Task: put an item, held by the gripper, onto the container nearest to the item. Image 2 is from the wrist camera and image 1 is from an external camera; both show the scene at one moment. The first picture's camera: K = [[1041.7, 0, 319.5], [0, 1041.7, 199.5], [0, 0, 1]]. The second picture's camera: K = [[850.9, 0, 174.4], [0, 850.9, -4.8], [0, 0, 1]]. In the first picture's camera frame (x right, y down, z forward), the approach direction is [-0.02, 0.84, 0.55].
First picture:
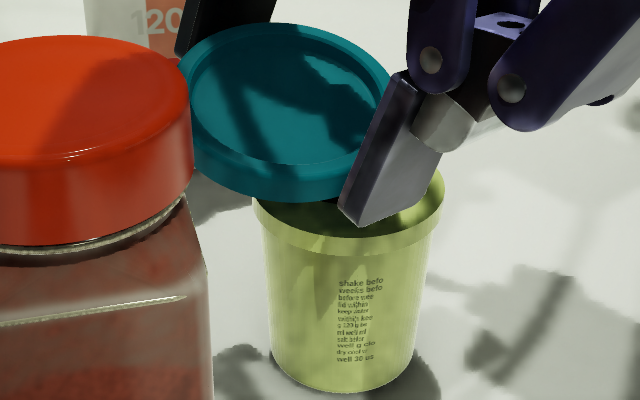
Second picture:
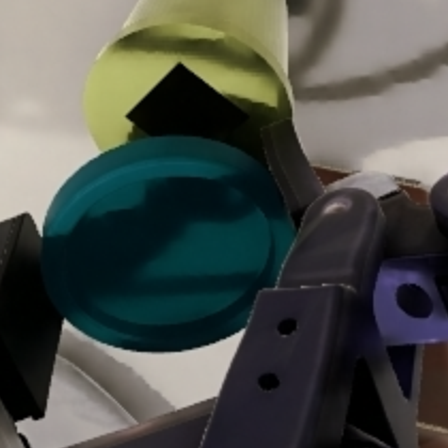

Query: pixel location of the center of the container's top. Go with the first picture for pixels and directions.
(348, 182)
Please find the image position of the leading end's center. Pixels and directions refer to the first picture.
(283, 118)
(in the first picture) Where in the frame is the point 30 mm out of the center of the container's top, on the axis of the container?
(352, 67)
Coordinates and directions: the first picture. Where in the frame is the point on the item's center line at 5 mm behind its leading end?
(286, 101)
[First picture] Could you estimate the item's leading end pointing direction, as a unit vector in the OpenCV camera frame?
[-0.13, 0.67, 0.73]
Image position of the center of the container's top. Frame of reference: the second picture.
(186, 116)
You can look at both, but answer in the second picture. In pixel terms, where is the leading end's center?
(167, 237)
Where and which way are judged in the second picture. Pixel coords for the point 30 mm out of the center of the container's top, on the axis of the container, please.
(160, 210)
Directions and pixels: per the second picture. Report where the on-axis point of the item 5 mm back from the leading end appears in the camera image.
(169, 255)
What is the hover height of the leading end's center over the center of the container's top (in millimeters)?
19.9
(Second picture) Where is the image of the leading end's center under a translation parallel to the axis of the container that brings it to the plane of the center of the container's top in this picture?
(183, 175)
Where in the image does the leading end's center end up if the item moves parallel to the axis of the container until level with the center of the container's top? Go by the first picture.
(283, 193)
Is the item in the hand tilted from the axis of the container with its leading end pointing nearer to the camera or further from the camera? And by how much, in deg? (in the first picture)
14.0° further
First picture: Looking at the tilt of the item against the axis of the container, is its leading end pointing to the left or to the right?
Left
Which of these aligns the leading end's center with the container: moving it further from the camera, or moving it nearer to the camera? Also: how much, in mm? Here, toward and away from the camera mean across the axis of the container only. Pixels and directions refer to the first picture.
5.5 mm further
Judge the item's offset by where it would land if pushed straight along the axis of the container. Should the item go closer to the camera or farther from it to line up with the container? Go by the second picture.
Closer
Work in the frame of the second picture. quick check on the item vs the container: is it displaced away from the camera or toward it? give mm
away from the camera, 15.8 mm
